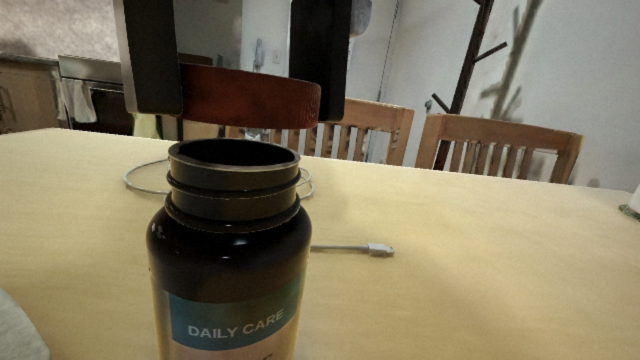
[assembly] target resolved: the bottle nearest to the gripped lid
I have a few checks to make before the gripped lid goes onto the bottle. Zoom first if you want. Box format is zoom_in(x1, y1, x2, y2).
zoom_in(100, 0, 370, 270)
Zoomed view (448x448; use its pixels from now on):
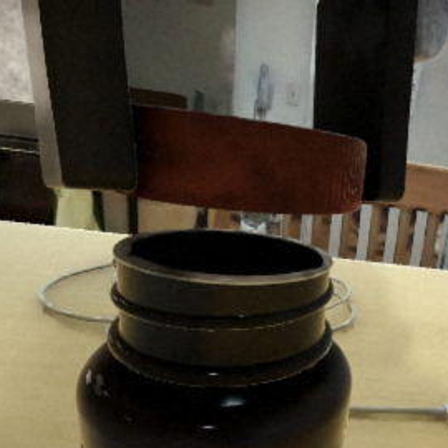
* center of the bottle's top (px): (231,248)
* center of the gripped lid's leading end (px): (241,193)
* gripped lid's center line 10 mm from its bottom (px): (242,130)
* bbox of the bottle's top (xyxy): [113, 227, 333, 279]
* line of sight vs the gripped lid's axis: 84 deg
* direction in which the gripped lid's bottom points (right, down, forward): [-0.13, 0.94, 0.32]
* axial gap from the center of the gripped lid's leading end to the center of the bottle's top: 9.2 mm
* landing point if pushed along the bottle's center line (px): (239,246)

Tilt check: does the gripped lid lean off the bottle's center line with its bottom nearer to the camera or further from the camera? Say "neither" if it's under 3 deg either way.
neither

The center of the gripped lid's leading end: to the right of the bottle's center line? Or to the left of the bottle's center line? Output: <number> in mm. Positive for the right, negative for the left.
1.2

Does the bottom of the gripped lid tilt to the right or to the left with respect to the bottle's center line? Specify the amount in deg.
0 deg
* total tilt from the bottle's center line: 0 deg
